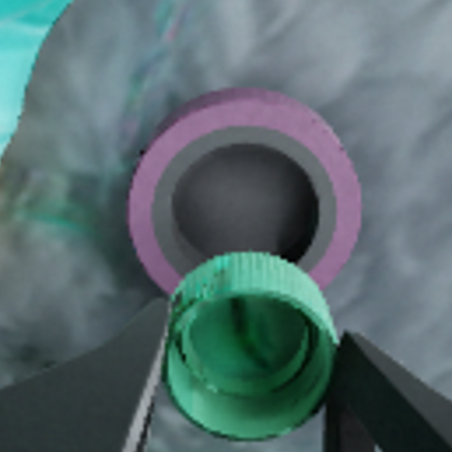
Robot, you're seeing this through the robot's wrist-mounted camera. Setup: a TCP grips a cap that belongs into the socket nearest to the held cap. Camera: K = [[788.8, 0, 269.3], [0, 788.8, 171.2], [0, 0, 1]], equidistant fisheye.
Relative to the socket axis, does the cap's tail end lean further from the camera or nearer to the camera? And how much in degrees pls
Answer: nearer, 3°
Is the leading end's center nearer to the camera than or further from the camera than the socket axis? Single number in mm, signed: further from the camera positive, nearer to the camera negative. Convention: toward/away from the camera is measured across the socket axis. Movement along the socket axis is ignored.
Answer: 10
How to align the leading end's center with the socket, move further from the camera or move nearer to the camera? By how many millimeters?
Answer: nearer, 10 mm
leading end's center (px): (246, 326)
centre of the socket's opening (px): (244, 215)
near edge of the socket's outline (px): (238, 143)
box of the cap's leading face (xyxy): [164, 249, 328, 396]
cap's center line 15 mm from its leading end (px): (249, 363)
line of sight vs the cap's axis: 26°
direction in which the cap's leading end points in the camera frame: [-0.06, -0.25, 0.97]
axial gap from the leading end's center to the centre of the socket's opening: 33 mm
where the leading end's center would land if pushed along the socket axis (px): (240, 256)
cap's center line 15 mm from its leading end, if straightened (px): (250, 367)
